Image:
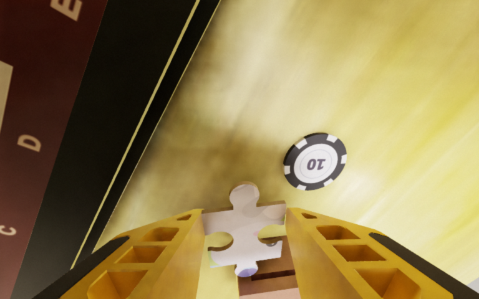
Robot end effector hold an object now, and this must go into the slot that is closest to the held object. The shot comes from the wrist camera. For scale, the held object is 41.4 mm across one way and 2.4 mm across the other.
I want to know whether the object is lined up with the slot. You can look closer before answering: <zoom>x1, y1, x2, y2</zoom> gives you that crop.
<zoom>110, 49, 360, 299</zoom>
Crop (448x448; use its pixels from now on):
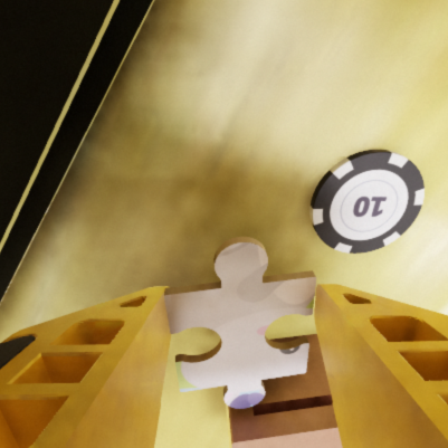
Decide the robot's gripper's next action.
Shift the object 23.3 mm right and 6.2 mm away from the camera. Then slide it straight in.
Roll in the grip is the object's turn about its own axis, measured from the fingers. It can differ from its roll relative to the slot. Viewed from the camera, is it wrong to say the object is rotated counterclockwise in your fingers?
No
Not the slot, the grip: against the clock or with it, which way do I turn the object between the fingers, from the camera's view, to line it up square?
with
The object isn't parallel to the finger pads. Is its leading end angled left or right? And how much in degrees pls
right, 1 degree
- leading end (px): (244, 404)
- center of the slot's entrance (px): (312, 402)
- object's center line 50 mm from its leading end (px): (241, 299)
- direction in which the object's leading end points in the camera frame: [0.03, 0.89, 0.45]
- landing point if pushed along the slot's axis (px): (244, 409)
